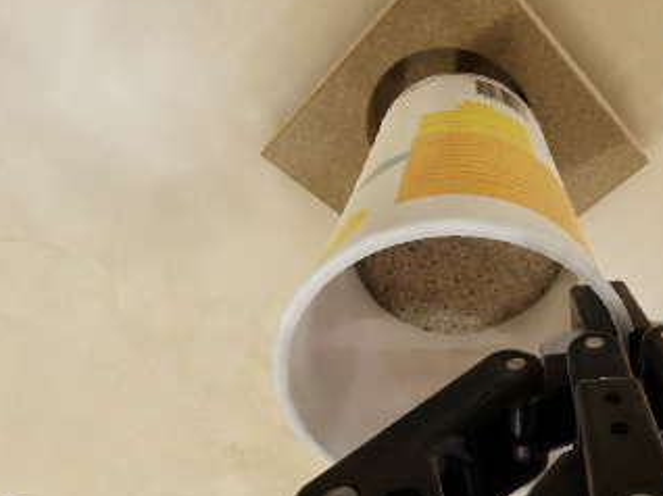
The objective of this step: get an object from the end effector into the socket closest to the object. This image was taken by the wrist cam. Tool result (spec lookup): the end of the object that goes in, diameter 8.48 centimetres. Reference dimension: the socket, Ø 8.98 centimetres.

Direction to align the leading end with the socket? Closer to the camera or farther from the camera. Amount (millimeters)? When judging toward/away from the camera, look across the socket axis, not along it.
1.2 mm closer
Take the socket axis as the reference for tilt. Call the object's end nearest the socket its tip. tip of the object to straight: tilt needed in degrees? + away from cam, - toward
-8°
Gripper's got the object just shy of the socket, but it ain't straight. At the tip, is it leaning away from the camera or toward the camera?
Away
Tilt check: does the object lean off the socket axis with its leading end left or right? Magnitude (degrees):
0°
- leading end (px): (463, 161)
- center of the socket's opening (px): (452, 135)
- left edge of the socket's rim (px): (365, 131)
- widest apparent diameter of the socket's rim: 172 px
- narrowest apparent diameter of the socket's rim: 158 px
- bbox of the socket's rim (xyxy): [366, 47, 534, 208]
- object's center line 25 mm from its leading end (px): (463, 179)
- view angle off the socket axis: 24°
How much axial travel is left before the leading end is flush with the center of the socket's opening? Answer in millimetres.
Can't tell exactly from this far: about 9 to 43 mm. A closer look would help.
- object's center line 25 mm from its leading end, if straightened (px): (463, 186)
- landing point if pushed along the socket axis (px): (463, 138)
